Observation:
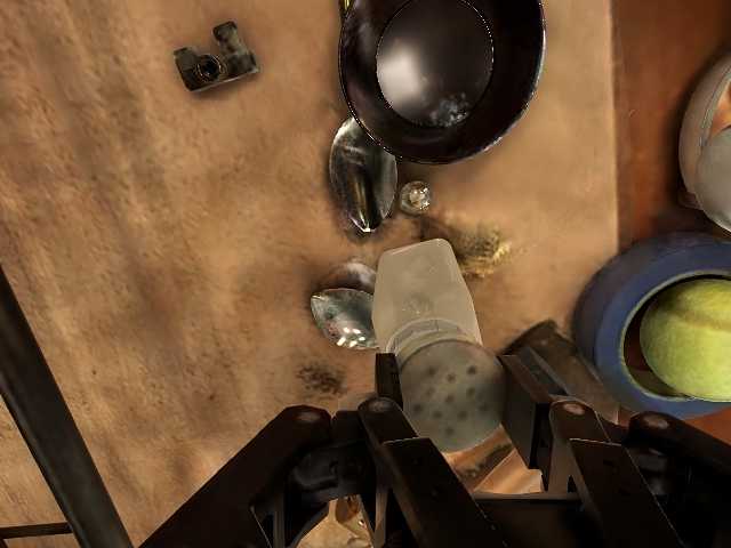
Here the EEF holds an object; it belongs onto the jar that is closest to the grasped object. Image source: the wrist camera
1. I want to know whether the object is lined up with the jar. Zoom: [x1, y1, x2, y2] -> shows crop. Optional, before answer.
[320, 280, 490, 450]
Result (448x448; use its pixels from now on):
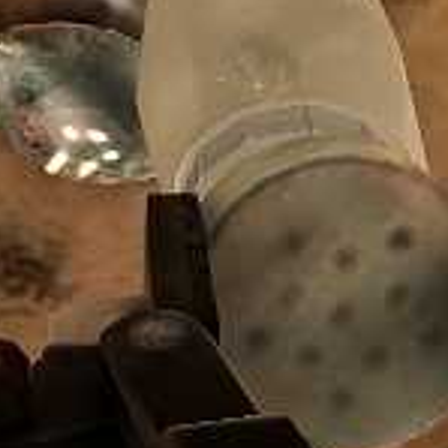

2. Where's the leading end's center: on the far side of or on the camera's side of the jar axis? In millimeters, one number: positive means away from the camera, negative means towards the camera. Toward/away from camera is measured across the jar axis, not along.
1.6

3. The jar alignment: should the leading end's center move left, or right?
left

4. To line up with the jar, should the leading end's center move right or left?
left

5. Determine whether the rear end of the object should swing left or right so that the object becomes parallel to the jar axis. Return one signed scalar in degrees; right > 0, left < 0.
-8

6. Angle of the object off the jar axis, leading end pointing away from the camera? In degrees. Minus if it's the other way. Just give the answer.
15

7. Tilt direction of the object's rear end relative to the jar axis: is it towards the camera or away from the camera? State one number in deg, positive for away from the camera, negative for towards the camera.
-15
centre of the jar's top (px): (300, 237)
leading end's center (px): (320, 271)
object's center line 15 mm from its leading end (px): (342, 308)
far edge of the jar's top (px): (316, 336)
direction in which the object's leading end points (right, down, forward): [-0.02, -0.08, 1.00]
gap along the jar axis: 7.0 mm
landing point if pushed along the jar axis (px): (315, 244)
